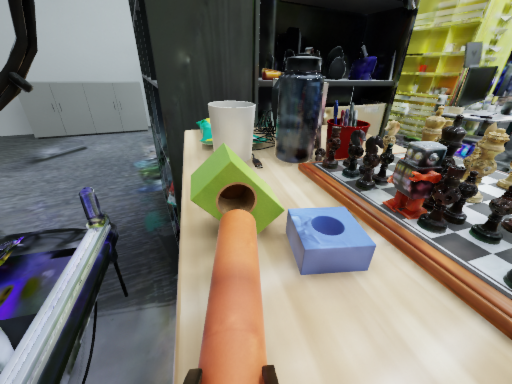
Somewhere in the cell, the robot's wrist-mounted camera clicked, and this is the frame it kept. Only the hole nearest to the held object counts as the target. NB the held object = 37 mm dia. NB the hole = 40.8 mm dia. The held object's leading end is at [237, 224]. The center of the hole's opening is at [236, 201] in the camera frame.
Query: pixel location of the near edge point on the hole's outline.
[232, 185]
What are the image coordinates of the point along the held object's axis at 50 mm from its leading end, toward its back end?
[236, 260]
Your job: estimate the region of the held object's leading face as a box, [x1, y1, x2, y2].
[219, 208, 255, 238]
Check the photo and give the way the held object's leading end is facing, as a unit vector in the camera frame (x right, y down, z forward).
[-0.05, -0.47, 0.88]
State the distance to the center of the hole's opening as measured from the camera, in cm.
25.7 cm
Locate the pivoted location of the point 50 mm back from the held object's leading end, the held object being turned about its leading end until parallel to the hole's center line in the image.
[247, 259]
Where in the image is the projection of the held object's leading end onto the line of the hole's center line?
[241, 214]
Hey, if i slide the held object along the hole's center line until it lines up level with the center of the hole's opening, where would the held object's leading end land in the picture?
[233, 210]
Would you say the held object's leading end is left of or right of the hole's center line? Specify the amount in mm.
left, 6.1 mm
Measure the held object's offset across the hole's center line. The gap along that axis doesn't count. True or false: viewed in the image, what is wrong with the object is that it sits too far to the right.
False
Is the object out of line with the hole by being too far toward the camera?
No
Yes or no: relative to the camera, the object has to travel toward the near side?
Yes
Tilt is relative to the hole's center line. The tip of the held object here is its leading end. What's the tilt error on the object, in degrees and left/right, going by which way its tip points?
10° right
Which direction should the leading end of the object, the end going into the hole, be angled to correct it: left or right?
left
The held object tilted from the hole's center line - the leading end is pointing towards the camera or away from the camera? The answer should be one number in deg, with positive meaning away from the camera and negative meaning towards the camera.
3
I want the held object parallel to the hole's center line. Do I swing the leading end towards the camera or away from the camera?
towards
